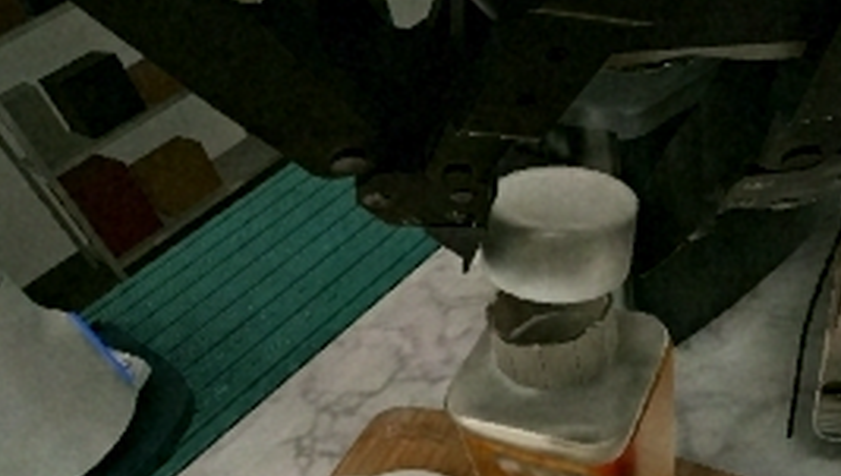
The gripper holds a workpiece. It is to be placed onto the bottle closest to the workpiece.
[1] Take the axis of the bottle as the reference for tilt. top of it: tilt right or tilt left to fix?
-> left
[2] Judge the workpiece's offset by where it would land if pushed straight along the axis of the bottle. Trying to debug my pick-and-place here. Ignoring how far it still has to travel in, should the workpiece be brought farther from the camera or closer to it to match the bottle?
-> Closer
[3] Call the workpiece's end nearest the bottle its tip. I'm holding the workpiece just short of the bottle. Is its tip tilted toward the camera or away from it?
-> Toward the camera.
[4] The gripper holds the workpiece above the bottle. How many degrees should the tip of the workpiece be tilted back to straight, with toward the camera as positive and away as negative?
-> -3°
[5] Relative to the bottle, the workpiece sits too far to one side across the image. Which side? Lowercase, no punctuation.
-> right
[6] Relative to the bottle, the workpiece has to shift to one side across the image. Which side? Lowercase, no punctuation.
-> left
